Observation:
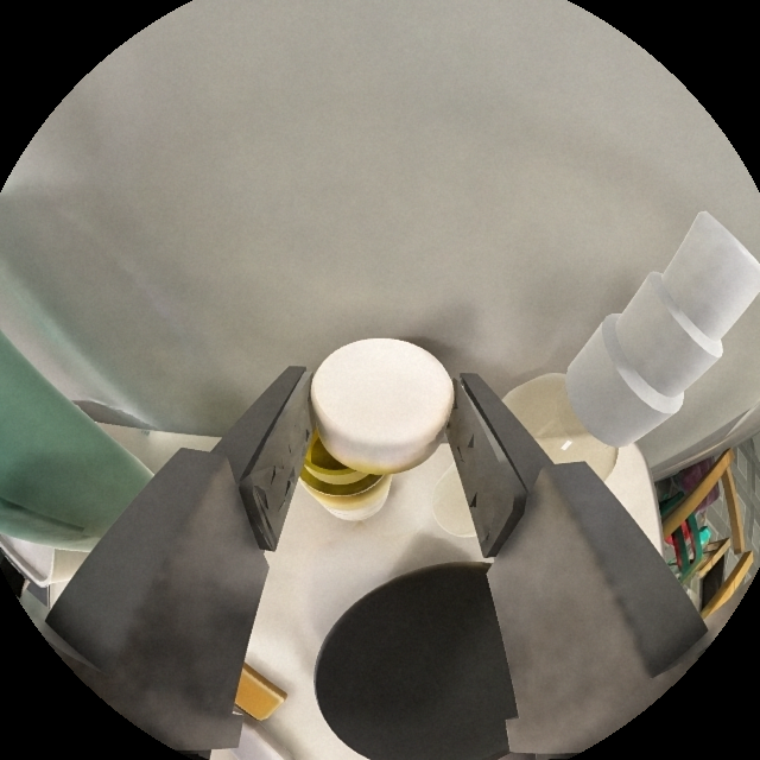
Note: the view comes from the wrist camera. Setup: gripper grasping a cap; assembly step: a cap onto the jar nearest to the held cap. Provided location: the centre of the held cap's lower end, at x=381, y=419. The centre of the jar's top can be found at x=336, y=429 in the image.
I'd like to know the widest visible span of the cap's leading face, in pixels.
127
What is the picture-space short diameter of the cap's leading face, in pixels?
102
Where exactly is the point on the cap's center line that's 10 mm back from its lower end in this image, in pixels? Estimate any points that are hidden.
x=382, y=392
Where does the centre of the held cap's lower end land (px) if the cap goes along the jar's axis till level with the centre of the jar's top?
x=380, y=431
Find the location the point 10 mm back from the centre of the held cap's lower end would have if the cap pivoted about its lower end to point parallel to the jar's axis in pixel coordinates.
x=382, y=399
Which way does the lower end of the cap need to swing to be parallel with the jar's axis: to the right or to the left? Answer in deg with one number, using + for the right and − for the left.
2
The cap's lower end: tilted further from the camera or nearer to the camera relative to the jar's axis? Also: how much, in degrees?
11° nearer
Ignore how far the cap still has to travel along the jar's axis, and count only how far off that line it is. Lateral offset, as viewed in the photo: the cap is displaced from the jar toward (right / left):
Right
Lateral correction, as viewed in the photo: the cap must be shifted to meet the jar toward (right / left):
Left
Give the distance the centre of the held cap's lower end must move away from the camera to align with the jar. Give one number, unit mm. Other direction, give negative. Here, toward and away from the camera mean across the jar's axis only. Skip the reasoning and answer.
2
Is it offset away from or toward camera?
Toward
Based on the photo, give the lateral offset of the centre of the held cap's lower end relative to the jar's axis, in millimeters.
12
